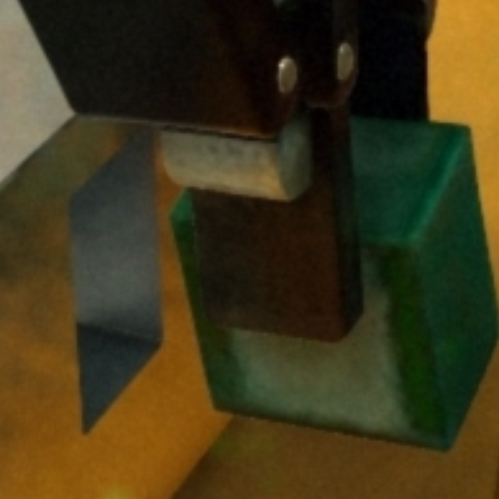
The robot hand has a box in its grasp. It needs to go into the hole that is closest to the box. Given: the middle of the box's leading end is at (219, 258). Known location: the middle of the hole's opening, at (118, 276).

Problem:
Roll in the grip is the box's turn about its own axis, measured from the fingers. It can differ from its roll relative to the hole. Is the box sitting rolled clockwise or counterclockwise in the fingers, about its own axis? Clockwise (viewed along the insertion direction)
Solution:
counterclockwise
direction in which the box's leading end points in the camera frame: [-0.86, -0.10, 0.51]

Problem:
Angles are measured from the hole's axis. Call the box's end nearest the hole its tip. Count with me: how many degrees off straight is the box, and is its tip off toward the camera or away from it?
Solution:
2 degrees, away from the camera.

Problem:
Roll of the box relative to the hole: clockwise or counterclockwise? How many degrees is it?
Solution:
12 deg counterclockwise

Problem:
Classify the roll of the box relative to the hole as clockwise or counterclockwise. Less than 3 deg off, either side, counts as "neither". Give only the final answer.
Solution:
counterclockwise

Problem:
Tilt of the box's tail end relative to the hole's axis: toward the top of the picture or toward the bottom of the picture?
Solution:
up
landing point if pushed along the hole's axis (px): (150, 243)
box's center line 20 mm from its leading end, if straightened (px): (341, 284)
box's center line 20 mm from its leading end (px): (341, 275)

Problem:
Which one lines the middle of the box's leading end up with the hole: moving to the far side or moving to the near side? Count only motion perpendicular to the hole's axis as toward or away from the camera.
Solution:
near side
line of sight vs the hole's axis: 66 deg
